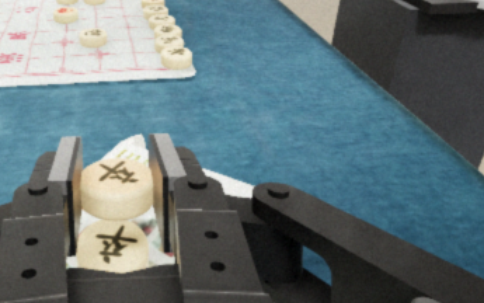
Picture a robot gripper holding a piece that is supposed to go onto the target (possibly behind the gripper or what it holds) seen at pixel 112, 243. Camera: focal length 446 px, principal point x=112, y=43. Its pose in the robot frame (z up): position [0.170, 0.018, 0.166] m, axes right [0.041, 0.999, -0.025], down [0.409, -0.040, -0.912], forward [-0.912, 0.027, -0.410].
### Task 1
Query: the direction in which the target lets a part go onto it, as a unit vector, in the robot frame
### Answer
[0.00, 0.00, -1.00]
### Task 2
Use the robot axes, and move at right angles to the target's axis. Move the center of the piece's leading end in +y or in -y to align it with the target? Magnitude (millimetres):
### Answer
-y, 2.2 mm
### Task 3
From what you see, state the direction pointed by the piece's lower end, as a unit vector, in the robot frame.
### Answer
[0.20, 0.00, -0.98]
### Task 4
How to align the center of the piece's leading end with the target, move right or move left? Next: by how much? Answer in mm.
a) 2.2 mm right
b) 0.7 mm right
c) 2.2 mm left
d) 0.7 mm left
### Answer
c
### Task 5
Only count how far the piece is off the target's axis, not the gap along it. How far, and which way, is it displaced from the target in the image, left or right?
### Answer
2.2 mm right
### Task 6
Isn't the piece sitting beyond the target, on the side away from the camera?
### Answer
Yes
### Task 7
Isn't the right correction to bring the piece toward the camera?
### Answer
Yes
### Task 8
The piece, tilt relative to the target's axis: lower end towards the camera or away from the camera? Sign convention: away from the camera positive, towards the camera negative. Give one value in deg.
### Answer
-11.3
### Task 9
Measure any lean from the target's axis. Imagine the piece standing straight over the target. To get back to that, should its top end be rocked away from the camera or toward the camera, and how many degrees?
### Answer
Toward the camera, 11.3 degrees.
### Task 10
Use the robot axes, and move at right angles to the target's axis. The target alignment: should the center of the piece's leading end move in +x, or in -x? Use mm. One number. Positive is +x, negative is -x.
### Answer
2.1
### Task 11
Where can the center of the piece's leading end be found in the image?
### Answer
x=117, y=200
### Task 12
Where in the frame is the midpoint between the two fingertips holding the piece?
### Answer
x=116, y=170
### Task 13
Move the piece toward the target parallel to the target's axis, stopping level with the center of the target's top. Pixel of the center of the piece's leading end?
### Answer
x=118, y=237
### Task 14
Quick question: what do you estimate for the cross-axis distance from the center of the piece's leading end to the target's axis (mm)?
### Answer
3.1 mm
